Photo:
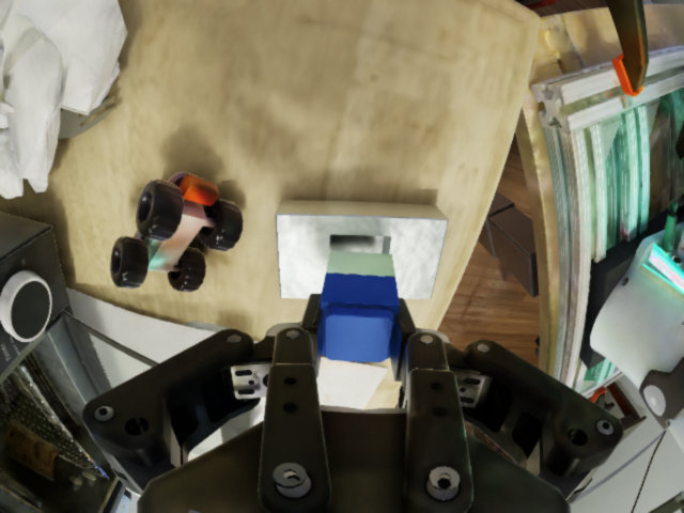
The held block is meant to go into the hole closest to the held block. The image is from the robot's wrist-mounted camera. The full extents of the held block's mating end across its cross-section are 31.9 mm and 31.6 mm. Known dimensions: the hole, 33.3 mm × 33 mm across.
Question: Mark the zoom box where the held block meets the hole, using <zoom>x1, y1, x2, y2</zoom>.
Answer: <zoom>280, 210, 440, 370</zoom>
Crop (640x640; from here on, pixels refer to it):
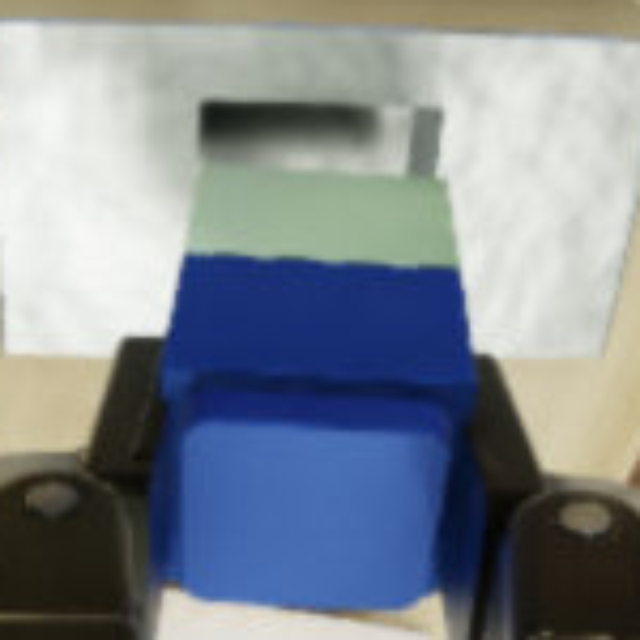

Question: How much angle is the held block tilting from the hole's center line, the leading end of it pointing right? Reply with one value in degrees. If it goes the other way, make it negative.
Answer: 6

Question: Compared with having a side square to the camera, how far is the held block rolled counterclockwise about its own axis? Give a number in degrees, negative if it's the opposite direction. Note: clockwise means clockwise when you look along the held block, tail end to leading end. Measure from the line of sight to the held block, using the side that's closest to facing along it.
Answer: -3

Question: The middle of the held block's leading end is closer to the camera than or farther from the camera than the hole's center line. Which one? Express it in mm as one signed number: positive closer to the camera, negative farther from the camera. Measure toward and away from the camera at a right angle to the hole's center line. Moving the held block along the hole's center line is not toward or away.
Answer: -2.9

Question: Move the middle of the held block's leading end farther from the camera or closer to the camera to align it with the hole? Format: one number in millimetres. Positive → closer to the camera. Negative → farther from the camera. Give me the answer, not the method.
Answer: 2.9
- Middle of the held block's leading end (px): [317, 274]
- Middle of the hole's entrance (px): [314, 211]
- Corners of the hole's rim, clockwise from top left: [199, 100], [445, 106], [417, 310], [193, 308]
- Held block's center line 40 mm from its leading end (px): [315, 484]
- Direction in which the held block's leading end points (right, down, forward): [0.05, -0.50, 0.87]
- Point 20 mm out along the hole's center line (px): [330, 291]
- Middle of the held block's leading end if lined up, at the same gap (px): [323, 254]
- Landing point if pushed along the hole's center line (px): [309, 230]
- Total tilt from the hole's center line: 6 deg
